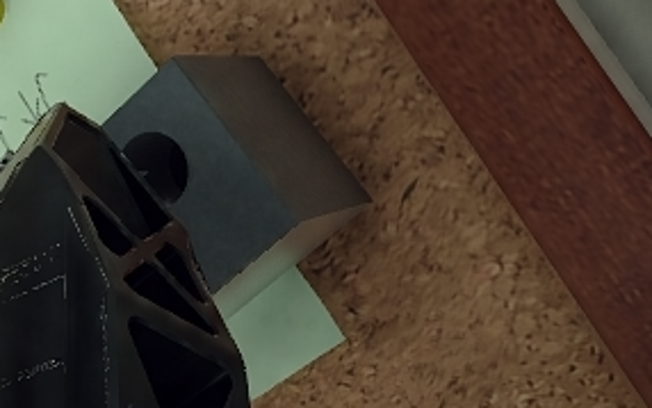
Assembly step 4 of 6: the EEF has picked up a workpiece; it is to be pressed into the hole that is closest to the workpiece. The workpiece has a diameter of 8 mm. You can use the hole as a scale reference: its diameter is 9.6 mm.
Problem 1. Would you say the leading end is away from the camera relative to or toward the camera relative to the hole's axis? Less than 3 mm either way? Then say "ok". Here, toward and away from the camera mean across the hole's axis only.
ok
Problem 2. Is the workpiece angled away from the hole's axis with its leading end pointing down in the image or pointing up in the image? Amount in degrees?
3° up
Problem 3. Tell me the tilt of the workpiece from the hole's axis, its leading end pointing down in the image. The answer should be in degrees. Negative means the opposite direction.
-3
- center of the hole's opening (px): (152, 171)
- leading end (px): (147, 172)
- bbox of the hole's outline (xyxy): [117, 131, 188, 210]
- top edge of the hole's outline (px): (146, 131)
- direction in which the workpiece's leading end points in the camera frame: [0.57, -0.15, 0.81]
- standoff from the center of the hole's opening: 1.0 mm
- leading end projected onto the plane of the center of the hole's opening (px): (151, 171)
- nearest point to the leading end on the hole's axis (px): (148, 171)
